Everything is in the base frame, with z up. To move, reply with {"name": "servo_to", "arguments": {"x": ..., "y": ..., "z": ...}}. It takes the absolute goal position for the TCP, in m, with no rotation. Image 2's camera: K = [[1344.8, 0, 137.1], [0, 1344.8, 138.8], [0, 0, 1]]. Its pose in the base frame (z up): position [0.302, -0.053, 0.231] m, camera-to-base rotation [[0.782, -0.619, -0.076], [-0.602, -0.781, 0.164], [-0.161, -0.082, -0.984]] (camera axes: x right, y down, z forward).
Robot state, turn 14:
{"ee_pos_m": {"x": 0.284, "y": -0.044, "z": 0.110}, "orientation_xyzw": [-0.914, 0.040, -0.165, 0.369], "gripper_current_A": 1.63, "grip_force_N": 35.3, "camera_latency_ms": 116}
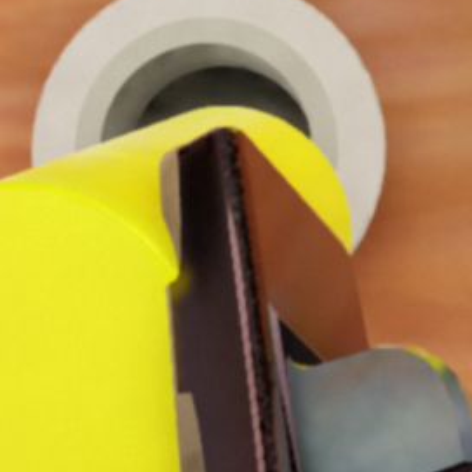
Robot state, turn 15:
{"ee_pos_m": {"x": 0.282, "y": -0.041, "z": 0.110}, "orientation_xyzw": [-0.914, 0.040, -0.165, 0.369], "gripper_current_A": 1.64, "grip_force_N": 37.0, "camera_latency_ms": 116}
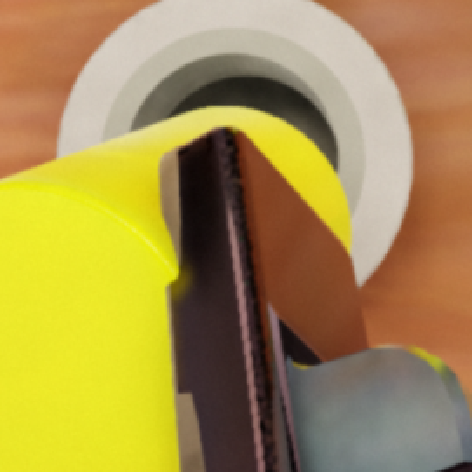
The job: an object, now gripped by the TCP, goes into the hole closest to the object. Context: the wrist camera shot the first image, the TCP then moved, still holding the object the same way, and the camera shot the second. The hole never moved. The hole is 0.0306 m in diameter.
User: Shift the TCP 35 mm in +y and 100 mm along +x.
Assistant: {"name": "servo_to", "arguments": {"x": 0.382, "y": -0.006, "z": 0.110}}

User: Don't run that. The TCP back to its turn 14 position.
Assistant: {"name": "servo_to", "arguments": {"x": 0.284, "y": -0.044, "z": 0.110}}

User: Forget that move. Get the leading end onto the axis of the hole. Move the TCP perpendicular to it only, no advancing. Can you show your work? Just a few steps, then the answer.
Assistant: Now at {"x": 0.282, "y": -0.041, "z": 0.110}
Move by {"x": 0.004, "y": 0.010, "z": 0.000}
x: 0.282 + 0.004 = 0.286
y: -0.041 + 0.010 = -0.031
z: 0.110 + 0.000 = 0.110
Final answer: {"name": "servo_to", "arguments": {"x": 0.286, "y": -0.031, "z": 0.110}}
